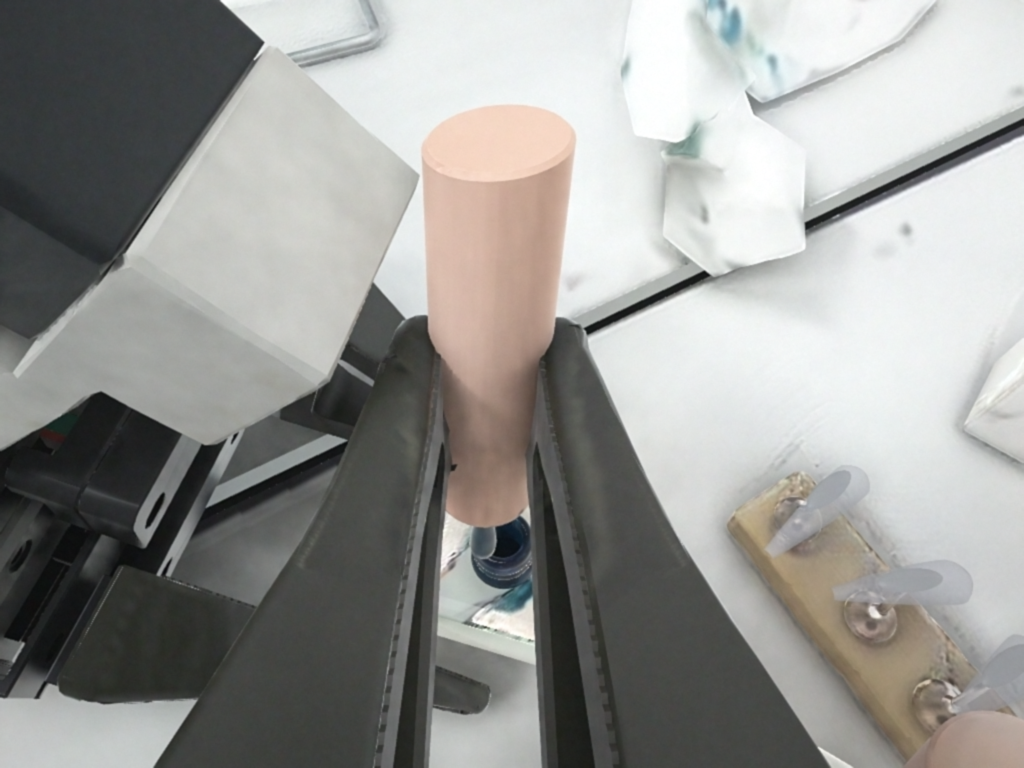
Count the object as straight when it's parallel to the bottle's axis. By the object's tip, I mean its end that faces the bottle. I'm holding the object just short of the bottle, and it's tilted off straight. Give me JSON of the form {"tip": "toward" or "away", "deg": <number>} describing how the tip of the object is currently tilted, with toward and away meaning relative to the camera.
{"tip": "toward", "deg": 7.5}
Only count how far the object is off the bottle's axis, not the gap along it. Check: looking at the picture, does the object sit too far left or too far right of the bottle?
Too far left
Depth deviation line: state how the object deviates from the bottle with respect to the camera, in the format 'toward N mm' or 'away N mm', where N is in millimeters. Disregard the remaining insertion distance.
toward 3.4 mm
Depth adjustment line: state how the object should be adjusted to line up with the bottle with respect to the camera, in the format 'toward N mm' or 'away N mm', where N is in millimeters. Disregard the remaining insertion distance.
away 3.4 mm
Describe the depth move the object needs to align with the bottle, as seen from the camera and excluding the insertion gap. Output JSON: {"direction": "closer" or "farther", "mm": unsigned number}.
{"direction": "farther", "mm": 3.4}
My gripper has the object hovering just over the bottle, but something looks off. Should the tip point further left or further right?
Further right.
